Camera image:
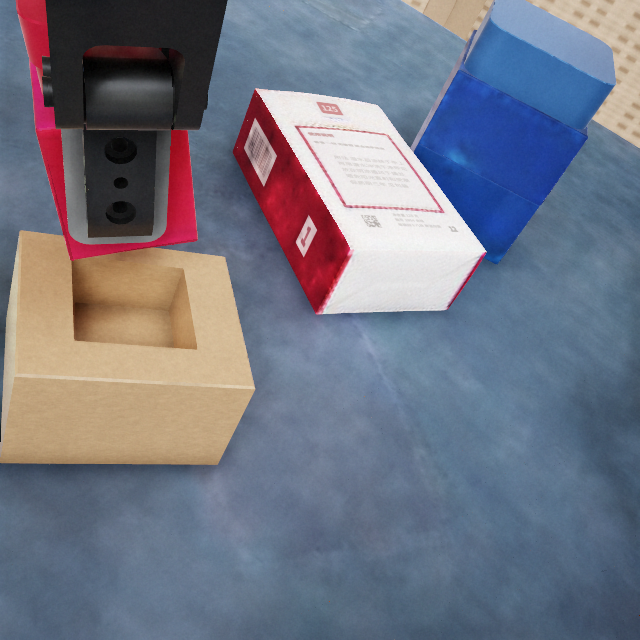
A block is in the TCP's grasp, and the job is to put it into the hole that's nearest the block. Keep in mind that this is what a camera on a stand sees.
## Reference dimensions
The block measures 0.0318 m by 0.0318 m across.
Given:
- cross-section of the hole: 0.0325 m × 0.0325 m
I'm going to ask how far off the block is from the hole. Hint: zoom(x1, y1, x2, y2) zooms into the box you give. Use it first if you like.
zoom(0, 10, 340, 350)
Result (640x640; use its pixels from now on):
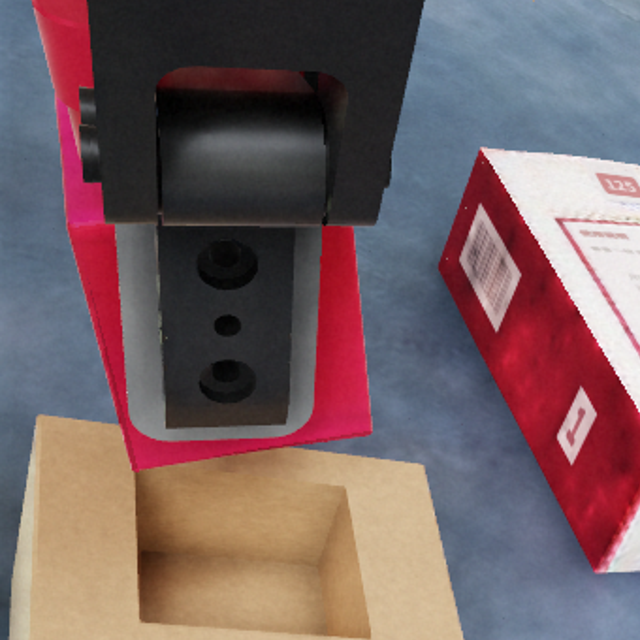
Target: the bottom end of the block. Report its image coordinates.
[239, 380]
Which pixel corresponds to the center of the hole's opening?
[251, 548]
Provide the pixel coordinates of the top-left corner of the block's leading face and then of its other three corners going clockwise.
[114, 328], [334, 298], [373, 435], [131, 474]
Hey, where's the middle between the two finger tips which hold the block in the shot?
[206, 288]
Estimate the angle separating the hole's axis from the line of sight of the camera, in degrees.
47°
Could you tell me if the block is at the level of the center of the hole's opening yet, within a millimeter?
No
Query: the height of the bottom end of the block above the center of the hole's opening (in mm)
22.6 mm
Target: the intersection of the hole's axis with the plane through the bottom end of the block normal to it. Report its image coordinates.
[285, 433]
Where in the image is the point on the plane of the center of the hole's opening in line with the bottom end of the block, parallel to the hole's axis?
[209, 496]
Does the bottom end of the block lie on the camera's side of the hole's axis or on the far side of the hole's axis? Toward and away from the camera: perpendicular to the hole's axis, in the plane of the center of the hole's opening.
Far side
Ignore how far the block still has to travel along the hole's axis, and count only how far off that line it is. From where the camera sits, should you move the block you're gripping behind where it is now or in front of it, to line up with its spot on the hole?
In front
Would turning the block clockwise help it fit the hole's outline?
Yes.
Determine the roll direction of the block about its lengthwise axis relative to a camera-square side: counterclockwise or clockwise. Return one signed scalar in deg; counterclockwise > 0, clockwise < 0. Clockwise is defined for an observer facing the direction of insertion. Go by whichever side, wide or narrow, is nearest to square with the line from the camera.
1
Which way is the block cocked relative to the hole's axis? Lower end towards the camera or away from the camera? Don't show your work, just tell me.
Away
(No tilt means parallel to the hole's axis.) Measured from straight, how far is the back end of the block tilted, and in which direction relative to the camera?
5°, toward the camera
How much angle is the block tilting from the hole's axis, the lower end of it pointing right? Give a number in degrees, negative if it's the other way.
19
